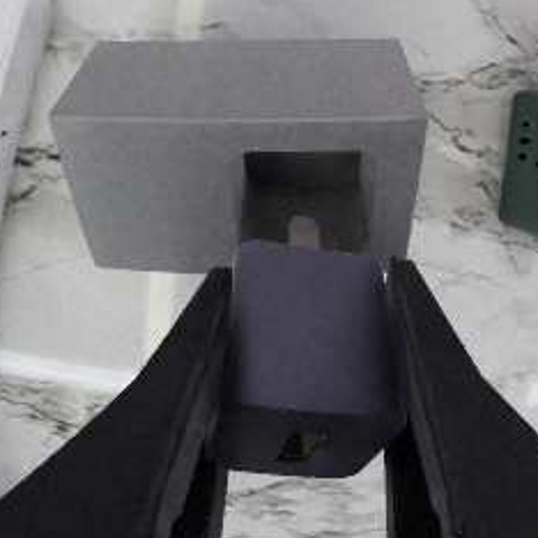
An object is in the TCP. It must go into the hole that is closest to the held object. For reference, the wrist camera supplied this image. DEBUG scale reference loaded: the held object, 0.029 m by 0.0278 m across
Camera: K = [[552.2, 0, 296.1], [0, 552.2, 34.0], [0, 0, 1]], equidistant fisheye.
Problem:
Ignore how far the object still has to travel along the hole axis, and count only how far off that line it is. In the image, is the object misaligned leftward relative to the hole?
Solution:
Yes
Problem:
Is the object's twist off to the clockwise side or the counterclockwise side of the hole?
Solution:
clockwise
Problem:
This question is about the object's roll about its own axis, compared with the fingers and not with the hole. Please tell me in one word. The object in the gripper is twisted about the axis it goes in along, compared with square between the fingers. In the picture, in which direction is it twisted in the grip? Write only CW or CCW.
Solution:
CW
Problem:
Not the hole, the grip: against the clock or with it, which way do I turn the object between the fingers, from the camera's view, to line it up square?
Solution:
against
